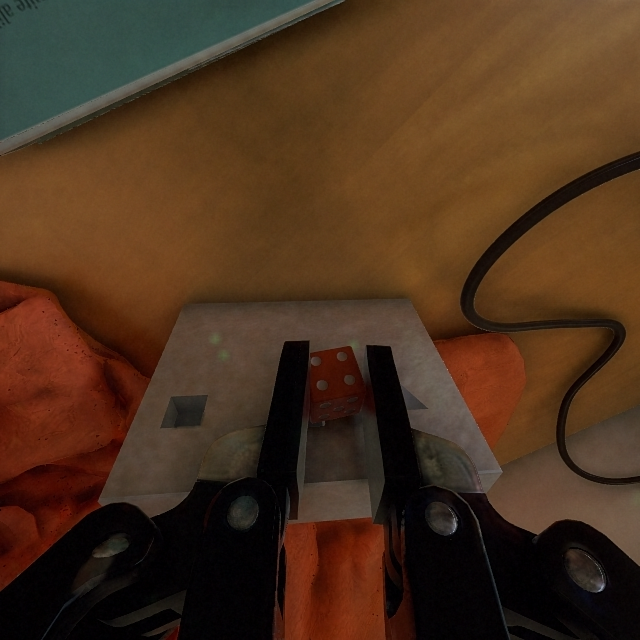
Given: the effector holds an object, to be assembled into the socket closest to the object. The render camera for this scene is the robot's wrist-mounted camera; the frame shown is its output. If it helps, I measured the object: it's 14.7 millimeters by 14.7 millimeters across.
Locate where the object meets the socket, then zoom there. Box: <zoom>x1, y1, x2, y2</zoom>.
<zoom>190, 310, 410, 530</zoom>
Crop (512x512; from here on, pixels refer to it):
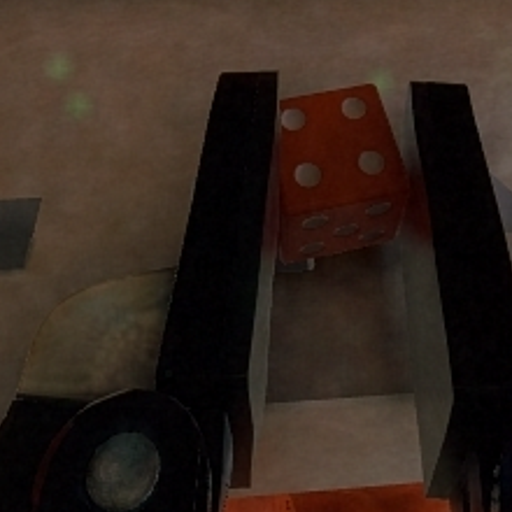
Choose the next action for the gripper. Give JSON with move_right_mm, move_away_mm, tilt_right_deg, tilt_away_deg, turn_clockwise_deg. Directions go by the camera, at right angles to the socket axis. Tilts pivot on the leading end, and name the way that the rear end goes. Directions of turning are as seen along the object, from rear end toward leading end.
{"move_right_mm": -10.0, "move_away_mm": 1.4, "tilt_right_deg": 0, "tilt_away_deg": 13, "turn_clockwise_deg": 9}
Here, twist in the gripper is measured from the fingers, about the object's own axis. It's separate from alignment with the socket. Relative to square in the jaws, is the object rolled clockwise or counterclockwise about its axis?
Counterclockwise
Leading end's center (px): (325, 200)
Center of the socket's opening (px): (249, 221)
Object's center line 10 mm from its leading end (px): (330, 162)
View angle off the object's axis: 26°
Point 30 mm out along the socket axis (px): (245, 52)
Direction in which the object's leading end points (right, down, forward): [-0.03, 0.63, 0.78]
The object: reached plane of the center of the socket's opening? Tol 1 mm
No
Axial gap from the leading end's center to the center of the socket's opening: 7 mm
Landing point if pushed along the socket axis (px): (323, 230)
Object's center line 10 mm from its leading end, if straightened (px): (329, 147)
